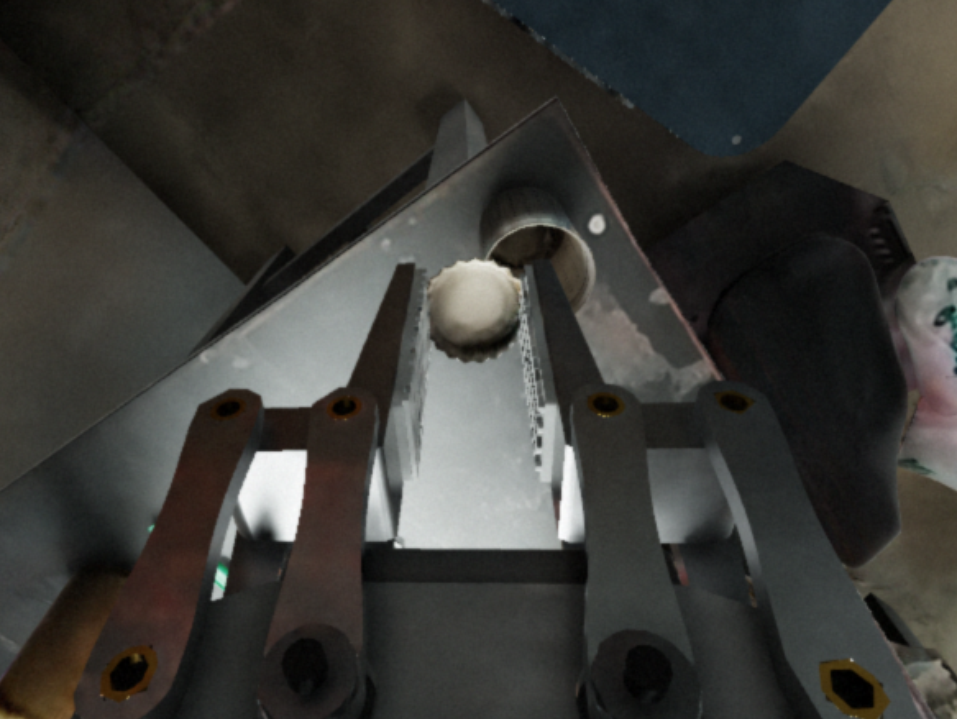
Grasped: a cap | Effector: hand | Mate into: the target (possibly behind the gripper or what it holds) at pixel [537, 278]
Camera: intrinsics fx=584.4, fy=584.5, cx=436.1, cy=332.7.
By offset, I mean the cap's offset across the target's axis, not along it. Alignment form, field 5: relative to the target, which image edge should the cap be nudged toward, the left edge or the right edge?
Right edge

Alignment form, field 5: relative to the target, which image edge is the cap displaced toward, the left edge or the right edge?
Left edge

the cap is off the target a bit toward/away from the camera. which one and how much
toward, 11.1 mm
